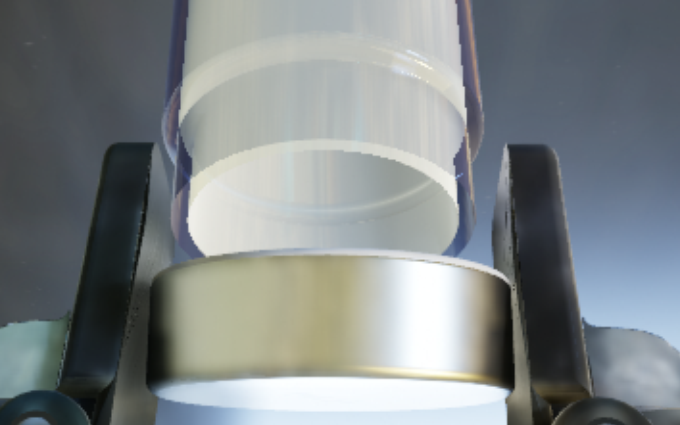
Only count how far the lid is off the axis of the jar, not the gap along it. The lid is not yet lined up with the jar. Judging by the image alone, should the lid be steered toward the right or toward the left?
Toward the left
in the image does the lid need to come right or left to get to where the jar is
left
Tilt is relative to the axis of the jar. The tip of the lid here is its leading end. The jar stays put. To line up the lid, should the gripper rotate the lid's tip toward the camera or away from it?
Rotate the tip 17° away from the camera.
